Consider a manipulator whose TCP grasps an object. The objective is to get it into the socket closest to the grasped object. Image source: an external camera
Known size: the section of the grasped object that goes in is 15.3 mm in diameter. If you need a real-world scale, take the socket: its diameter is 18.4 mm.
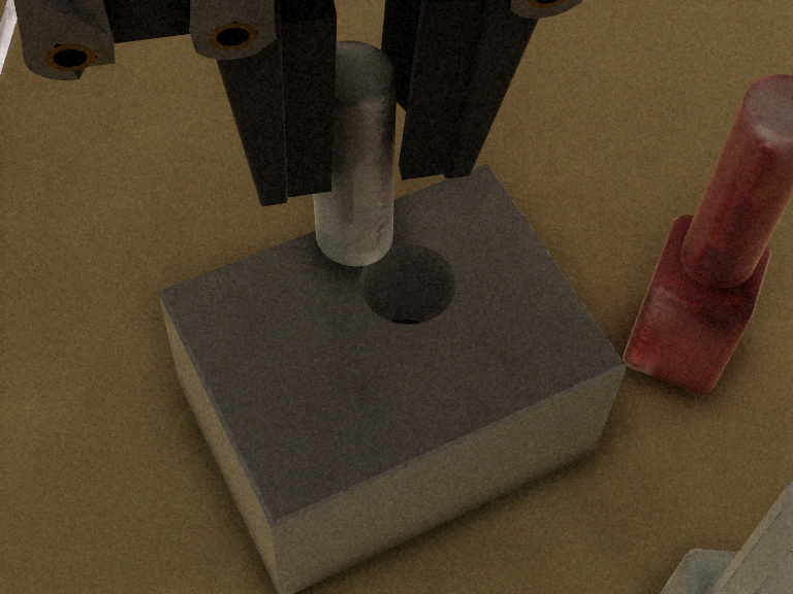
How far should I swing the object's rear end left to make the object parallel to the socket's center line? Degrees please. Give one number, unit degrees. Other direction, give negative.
0
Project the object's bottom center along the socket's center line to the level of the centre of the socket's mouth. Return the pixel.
(354,248)
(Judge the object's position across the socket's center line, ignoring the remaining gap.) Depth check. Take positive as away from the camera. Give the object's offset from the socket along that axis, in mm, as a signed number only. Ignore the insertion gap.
+8
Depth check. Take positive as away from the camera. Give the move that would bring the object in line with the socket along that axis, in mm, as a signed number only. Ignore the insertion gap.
-8
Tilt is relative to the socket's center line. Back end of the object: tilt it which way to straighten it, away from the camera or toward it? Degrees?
Toward the camera, 2°
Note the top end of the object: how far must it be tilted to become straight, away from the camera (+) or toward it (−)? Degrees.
-2°
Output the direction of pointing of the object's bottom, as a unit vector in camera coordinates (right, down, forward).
[-0.03, 0.55, 0.83]
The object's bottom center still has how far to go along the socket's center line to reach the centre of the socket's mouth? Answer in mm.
3 mm
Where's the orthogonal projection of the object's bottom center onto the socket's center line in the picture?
(408,274)
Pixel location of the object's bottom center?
(354,239)
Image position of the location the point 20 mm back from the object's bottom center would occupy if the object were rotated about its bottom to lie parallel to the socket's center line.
(354,176)
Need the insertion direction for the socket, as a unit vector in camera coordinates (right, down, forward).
[-0.03, 0.53, 0.85]
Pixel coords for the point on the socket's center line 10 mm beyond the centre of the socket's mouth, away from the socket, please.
(410,254)
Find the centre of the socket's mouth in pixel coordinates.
(407,283)
